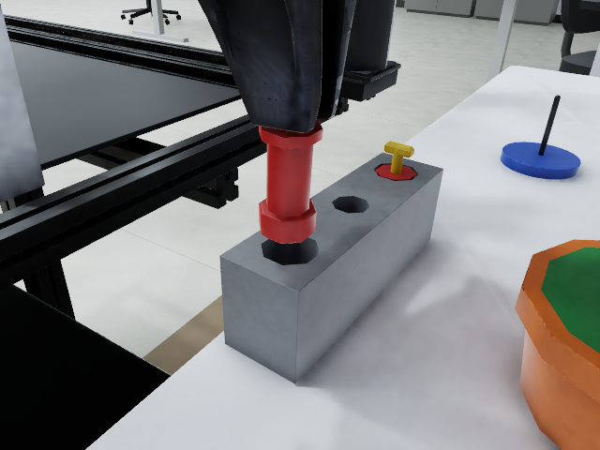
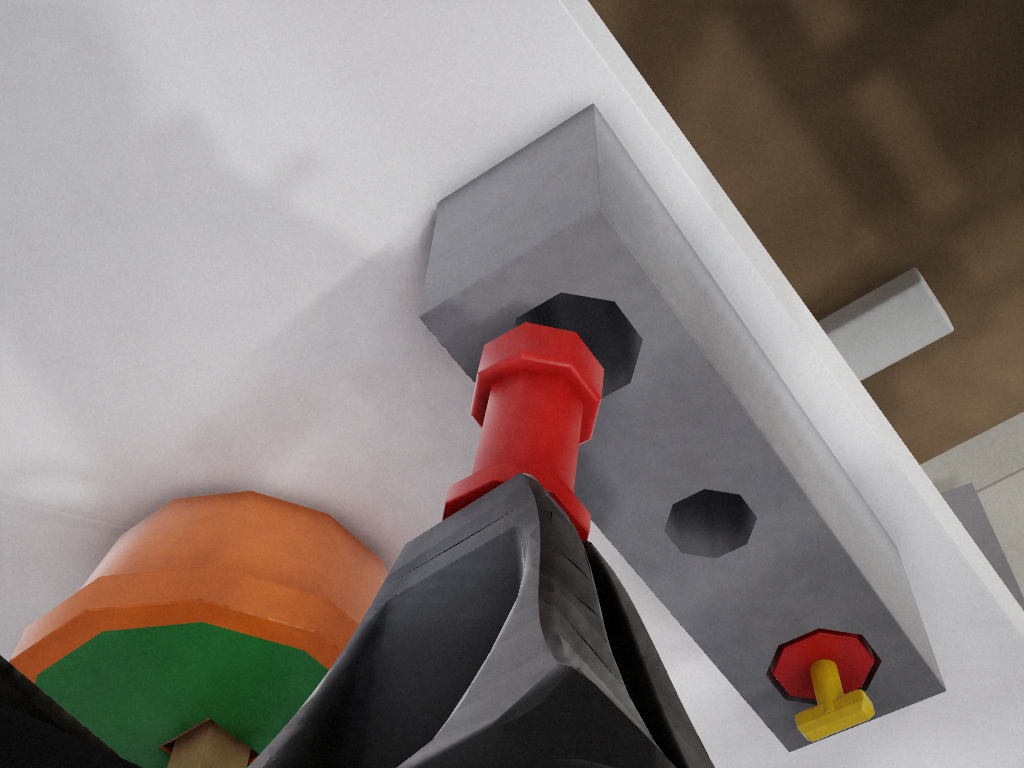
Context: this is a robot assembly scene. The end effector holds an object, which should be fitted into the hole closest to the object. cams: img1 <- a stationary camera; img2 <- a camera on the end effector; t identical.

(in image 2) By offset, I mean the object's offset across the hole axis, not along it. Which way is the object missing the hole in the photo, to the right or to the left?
It's missing it to the left.
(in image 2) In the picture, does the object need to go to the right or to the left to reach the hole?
It needs to go to the right.
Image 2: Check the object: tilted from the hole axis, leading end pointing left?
no
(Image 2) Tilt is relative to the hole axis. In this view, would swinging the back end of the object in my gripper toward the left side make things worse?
Yes
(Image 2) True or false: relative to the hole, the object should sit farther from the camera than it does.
True
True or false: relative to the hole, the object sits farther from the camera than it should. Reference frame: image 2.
False
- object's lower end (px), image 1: [286, 228]
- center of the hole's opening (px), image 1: [290, 248]
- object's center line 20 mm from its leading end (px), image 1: [288, 179]
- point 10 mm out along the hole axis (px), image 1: [290, 225]
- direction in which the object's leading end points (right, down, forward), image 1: [-0.05, 0.82, 0.57]
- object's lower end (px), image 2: [540, 374]
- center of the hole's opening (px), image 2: [574, 351]
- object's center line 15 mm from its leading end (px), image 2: [530, 429]
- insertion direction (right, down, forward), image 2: [0.03, -0.57, 0.82]
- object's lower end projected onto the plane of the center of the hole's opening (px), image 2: [541, 332]
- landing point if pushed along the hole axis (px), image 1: [286, 257]
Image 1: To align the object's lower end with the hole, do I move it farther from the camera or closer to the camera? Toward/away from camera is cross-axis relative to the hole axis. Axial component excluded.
farther
